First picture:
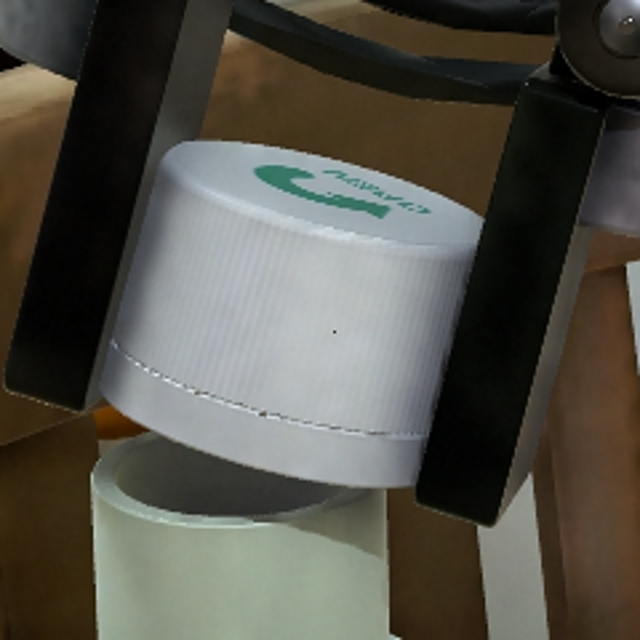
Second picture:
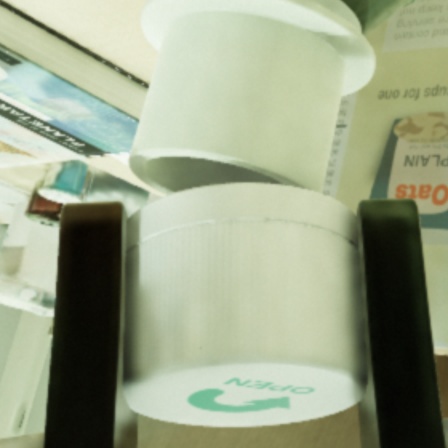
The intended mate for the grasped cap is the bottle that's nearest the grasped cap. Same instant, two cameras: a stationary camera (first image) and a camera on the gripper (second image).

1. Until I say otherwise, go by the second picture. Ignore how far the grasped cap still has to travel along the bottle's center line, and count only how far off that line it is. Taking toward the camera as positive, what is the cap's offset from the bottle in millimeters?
-1.8 mm
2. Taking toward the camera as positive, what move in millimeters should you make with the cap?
1.8 mm
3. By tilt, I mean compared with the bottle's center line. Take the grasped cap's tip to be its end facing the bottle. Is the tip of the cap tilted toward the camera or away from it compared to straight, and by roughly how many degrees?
Away from the camera, 11°
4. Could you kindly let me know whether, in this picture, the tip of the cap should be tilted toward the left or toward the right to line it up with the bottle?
The tip should be tilted toward the right.
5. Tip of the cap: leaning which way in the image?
Left
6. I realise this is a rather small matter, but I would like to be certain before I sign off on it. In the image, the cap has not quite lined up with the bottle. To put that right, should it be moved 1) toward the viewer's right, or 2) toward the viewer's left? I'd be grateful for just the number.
2
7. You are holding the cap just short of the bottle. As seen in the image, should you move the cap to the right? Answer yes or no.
No
